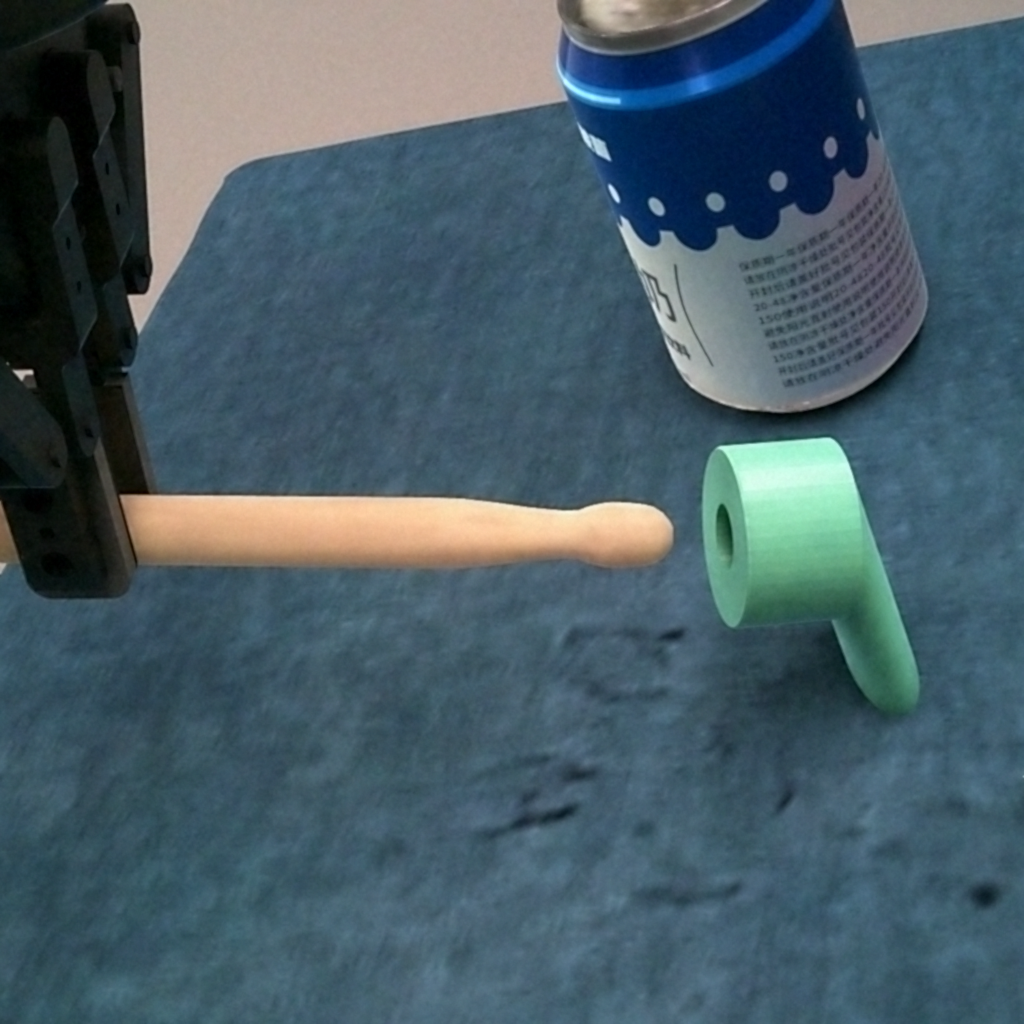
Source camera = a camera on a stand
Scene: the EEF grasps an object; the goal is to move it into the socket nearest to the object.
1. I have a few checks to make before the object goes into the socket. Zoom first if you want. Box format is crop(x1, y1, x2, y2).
crop(380, 340, 830, 790)
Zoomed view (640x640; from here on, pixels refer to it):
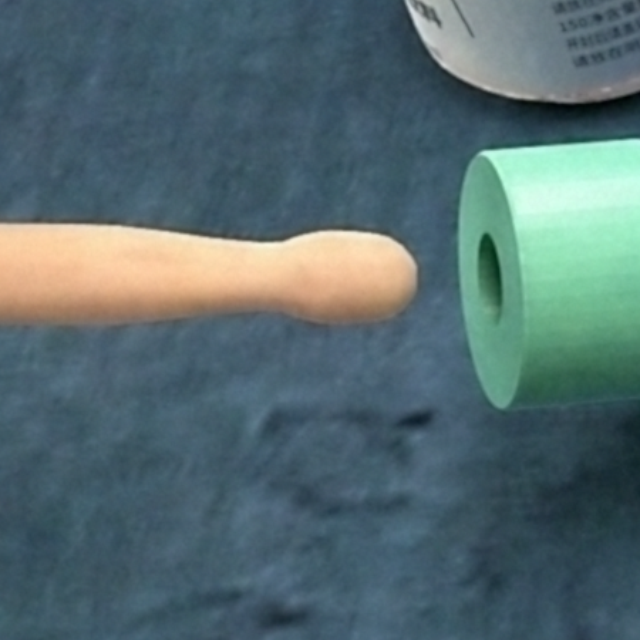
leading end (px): [416, 278]
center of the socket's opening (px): [489, 281]
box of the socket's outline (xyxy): [477, 232, 502, 330]
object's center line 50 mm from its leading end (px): [67, 273]
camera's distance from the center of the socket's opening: 43.4 cm
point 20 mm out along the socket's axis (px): [353, 293]
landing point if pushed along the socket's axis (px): [493, 272]
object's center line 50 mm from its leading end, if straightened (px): [66, 308]
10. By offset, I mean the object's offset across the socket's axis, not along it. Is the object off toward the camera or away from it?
toward
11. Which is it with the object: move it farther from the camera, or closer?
Move it farther from the camera, 2.4 mm.
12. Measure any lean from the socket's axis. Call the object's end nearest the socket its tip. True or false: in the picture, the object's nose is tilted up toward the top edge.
False
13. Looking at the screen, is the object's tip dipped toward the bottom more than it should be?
Yes
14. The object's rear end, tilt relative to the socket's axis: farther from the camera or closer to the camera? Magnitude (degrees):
farther, 15°
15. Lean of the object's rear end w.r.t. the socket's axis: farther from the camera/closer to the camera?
farther
